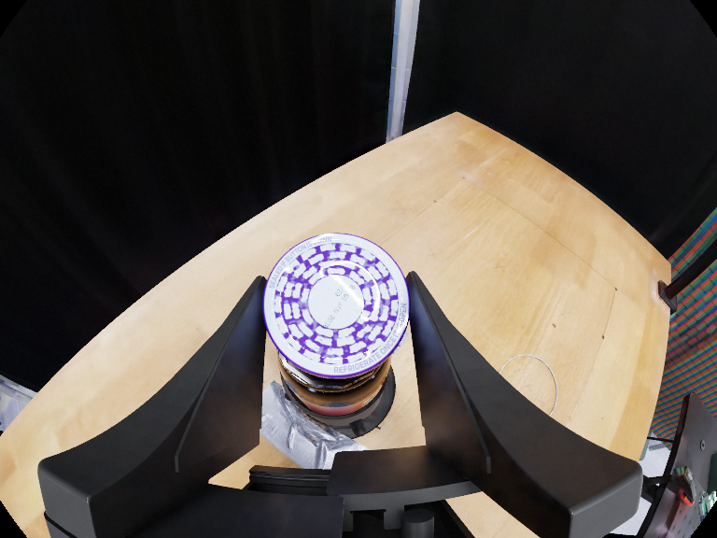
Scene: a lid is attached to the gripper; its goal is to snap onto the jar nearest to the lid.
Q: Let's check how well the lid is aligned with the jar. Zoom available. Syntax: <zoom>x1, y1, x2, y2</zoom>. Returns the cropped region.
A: <zoom>180, 170, 460, 450</zoom>
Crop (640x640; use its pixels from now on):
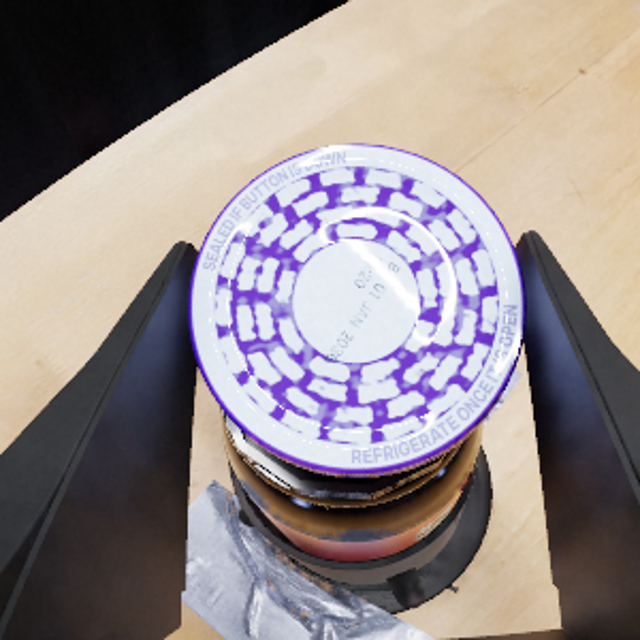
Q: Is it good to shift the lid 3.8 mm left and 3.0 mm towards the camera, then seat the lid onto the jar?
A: Not yet. Swing the lid's back end 15° away from the camera, pivoting on its bottom. Then make that move, and guide it straight on.
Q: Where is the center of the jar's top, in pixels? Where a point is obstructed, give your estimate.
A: [344, 363]
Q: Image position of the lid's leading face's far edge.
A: [340, 155]
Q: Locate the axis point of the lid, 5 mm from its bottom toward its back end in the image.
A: [356, 302]
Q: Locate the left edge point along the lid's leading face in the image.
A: [193, 323]
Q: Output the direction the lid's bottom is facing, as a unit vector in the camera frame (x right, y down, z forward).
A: [-0.04, 0.32, 0.95]
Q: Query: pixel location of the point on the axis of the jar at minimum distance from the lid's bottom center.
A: [339, 323]
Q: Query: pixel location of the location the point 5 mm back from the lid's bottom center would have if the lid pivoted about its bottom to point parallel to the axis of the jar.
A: [356, 296]
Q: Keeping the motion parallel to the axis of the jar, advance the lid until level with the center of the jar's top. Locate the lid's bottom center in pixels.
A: [360, 349]
